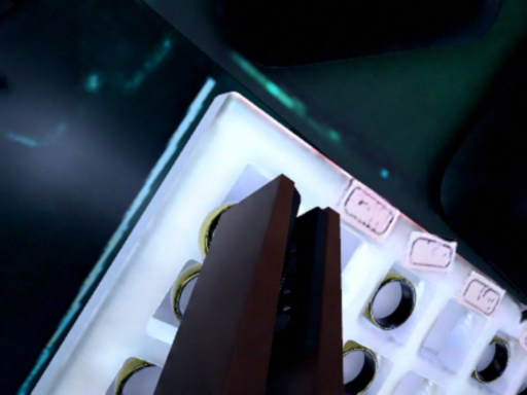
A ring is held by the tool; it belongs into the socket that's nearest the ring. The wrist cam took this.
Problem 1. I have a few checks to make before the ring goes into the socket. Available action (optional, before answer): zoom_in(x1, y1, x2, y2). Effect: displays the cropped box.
zoom_in(70, 120, 320, 370)
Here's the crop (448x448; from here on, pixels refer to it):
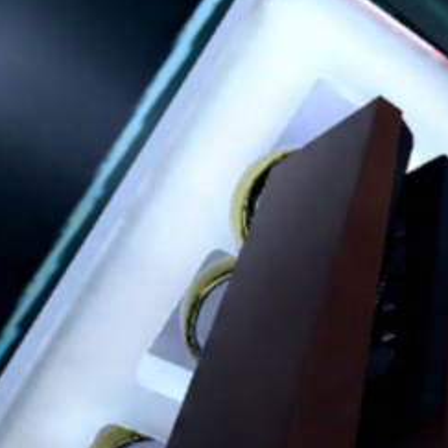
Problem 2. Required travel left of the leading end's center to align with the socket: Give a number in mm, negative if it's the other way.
-10
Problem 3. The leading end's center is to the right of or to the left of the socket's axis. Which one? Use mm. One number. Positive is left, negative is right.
10
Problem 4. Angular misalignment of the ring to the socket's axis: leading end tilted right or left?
Left
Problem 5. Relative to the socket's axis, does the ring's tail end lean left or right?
Right
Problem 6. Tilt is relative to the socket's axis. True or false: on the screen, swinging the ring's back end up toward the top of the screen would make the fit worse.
True
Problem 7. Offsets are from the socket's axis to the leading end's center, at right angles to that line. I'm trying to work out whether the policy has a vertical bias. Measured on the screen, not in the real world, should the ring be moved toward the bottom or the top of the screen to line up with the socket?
Top
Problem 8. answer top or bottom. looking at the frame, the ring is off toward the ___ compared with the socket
bottom
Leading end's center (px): [292, 211]
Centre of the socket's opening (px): [340, 174]
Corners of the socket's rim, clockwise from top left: [320, 72], [434, 147], [359, 270], [238, 204]
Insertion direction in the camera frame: [-0.34, -0.18, 0.92]
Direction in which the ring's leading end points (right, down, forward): [-0.46, -0.06, 0.89]
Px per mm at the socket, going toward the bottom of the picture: 5.3
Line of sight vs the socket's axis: 23 degrees
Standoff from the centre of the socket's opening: 4 mm
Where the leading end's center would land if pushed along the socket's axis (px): [286, 205]
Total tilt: 10 degrees
